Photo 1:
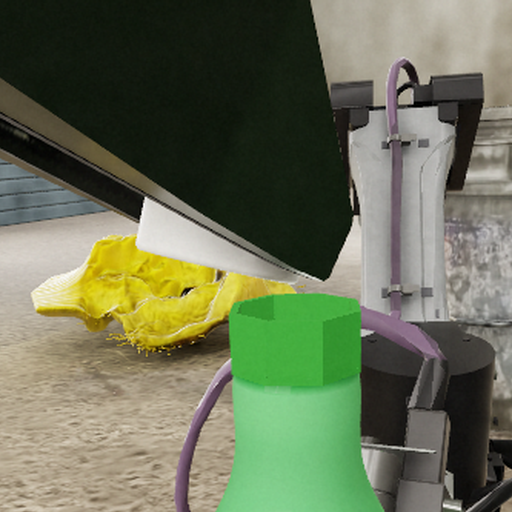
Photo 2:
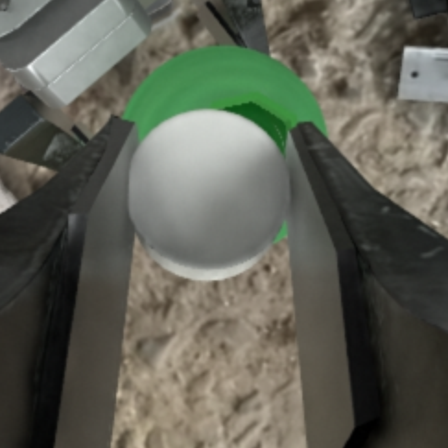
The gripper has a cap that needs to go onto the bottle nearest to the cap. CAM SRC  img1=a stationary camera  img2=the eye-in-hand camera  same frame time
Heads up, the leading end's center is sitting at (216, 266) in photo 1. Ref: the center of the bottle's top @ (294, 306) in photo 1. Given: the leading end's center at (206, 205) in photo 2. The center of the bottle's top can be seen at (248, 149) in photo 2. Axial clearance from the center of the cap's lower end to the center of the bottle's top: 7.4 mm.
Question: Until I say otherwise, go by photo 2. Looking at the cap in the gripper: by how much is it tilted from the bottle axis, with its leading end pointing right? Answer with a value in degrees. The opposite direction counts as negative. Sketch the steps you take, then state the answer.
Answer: Leading end at (206, 205)
10 mm back along its center line: (207, 192)
If it were straight, that would be at (207, 208)
The difference has a component of 0.1 px left
At about 5.4 px/mm, that's 0.1 / 5.4 = 0.0 mm
Its back end leans asin(0.0 / 10) = 0° that way
Answer: 0

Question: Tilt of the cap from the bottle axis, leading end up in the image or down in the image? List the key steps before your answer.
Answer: Leading end at (206, 205)
10 mm back along its center line: (207, 192)
If it were straight, that would be at (207, 208)
The difference has a component of 16.1 px up in the image
At about 5.41 px/mm, that's 16.1 / 5.41 = 3.0 mm
Its back end leans asin(3.0 / 10) = 17° that way, so its leading end points down in the image
Answer: Down

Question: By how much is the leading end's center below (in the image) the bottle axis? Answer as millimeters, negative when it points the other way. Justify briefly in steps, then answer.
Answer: Leading end at (206, 205), bottle at (248, 149)
Gap along the axis ≈ 7.4 mm
Pushed straight on, it lands at (205, 202)
Its miss has a component of 52.9 px down in the image
Scale that way ≈ 4.82 px/mm
Offset = 52.9 / 4.82 = 11.0 mm
Answer: 11.0
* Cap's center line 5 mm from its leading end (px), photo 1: (222, 239)
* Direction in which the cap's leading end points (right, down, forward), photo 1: [-0.22, 0.96, 0.16]
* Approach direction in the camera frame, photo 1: [0.05, 0.95, 0.30]
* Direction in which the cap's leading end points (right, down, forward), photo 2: [-0.02, 0.32, 0.95]
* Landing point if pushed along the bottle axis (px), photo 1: (218, 306)

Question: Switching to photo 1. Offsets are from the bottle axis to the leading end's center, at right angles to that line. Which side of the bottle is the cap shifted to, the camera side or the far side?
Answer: The far side, 2.7 mm.

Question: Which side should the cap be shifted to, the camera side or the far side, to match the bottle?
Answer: The camera side, 2.7 mm.
